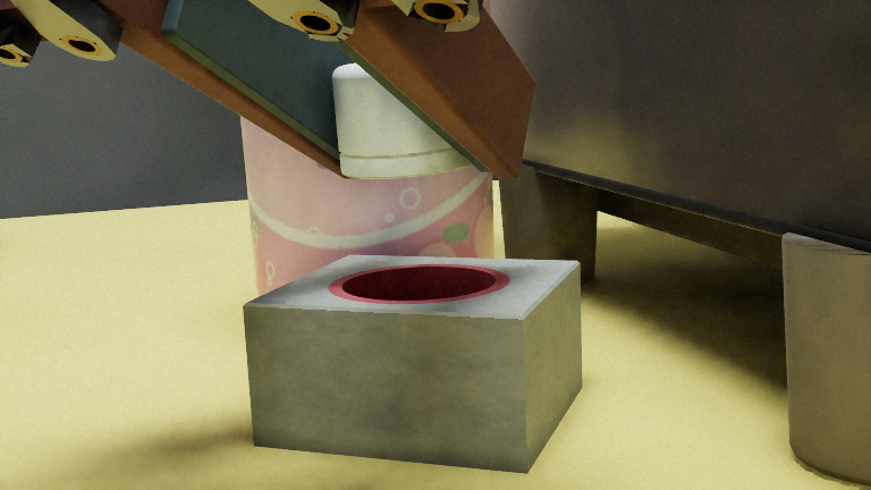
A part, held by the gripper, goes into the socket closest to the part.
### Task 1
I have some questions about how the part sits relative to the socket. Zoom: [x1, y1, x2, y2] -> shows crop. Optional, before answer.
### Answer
[300, 0, 650, 350]
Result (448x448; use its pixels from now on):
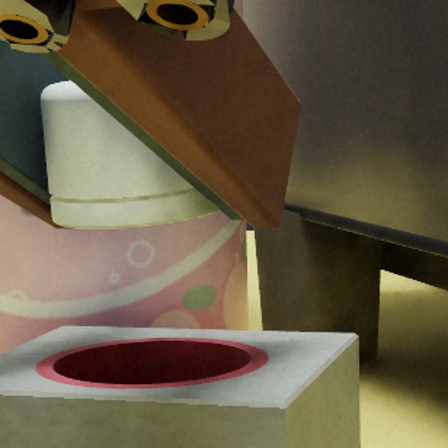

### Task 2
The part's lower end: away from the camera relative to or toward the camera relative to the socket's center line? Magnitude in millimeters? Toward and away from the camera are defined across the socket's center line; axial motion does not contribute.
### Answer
2 mm toward

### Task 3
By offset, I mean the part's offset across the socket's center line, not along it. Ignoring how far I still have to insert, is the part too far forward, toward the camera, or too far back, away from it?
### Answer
It's too far forward.

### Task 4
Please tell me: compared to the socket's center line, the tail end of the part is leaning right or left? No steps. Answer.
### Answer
Left

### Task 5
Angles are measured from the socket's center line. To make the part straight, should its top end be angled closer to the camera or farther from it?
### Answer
It should be angled farther from the camera.

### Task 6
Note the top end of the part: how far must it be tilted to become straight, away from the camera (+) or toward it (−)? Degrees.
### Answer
3°
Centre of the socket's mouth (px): (152, 360)
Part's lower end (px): (140, 212)
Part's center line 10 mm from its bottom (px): (133, 146)
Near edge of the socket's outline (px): (153, 383)
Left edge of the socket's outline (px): (52, 365)
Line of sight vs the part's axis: 81°
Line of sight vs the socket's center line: 78°
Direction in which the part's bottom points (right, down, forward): [0.10, 0.97, 0.23]
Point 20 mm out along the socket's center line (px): (146, 232)
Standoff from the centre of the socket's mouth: 23 mm
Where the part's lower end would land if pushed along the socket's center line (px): (147, 363)
